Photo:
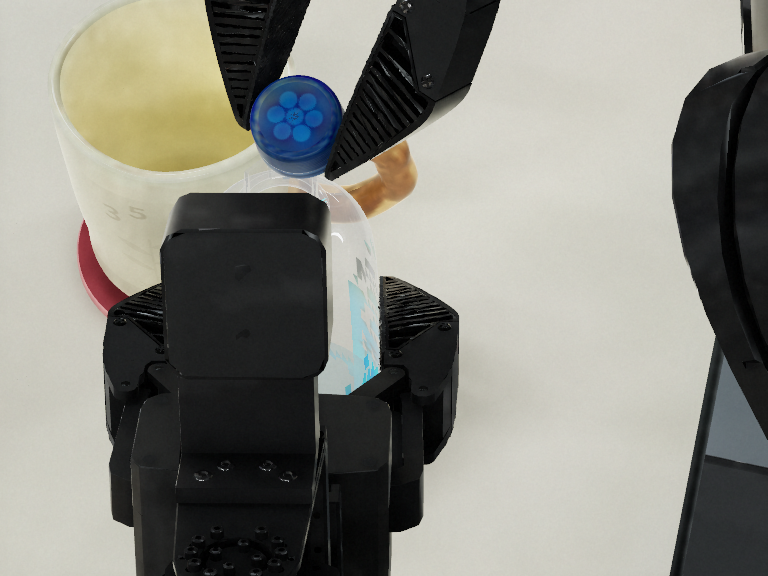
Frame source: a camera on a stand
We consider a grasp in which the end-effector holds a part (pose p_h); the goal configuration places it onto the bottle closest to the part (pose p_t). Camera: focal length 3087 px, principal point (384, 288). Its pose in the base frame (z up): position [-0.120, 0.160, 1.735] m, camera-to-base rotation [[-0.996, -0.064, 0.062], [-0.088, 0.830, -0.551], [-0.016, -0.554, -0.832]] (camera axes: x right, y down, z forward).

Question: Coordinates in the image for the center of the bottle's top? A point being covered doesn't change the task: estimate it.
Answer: (279, 184)
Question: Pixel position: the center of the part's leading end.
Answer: (302, 134)
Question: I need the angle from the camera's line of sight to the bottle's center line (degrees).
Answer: 35.7
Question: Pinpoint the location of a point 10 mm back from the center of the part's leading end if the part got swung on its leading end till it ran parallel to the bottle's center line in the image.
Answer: (301, 116)
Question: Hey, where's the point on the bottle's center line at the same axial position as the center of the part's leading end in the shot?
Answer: (278, 160)
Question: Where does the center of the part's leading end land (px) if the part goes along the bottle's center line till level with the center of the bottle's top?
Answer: (304, 158)
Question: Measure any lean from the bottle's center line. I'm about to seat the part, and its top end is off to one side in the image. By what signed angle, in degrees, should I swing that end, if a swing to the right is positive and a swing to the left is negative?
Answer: 7.8°
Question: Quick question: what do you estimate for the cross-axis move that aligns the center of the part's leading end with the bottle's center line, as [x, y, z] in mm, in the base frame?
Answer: [7.1, 11.1, 0.0]
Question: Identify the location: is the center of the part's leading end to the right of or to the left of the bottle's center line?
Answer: Right
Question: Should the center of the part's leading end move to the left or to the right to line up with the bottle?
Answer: Left
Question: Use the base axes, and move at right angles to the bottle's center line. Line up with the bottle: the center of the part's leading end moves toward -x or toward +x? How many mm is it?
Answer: 7 mm +x
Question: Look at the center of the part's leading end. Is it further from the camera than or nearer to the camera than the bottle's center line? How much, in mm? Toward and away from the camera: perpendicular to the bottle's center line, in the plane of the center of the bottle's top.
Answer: 10 mm further
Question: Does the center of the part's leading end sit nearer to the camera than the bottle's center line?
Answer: No
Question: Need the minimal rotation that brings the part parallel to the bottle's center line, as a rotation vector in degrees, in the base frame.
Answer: [16, -5, 0]
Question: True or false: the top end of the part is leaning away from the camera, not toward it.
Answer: False
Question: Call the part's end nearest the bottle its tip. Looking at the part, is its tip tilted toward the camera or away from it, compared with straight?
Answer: away
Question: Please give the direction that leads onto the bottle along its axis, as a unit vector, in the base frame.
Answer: [0.00, 0.00, -1.00]
